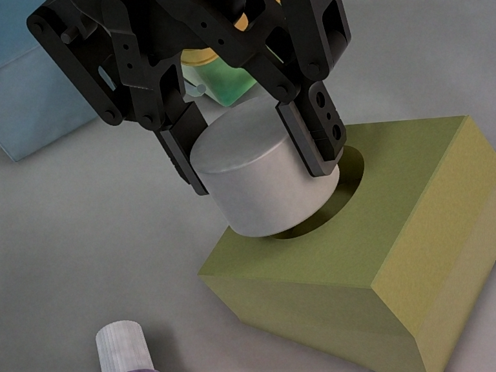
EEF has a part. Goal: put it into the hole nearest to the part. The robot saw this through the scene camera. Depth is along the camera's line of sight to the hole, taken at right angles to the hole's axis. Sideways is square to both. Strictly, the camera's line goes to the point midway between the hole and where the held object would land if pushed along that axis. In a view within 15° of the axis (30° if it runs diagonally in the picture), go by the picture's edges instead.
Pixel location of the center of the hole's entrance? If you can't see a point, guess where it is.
(311, 191)
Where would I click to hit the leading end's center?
(284, 196)
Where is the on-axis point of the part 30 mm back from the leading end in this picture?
(252, 143)
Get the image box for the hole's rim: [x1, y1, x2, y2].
[260, 145, 364, 239]
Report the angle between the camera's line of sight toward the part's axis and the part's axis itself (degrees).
60°
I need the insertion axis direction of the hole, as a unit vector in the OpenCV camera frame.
[0.58, 0.66, 0.48]
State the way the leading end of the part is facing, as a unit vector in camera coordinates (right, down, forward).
[0.46, 0.75, 0.48]
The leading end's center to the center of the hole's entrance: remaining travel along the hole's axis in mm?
7 mm
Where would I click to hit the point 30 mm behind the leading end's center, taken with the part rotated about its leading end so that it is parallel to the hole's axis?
(244, 150)
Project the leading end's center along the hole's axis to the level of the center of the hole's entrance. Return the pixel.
(292, 206)
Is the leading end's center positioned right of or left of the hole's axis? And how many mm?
Left, 10 mm
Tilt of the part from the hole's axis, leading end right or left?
Left
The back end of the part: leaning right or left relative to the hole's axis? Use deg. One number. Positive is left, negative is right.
-9
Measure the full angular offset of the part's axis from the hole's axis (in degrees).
9°
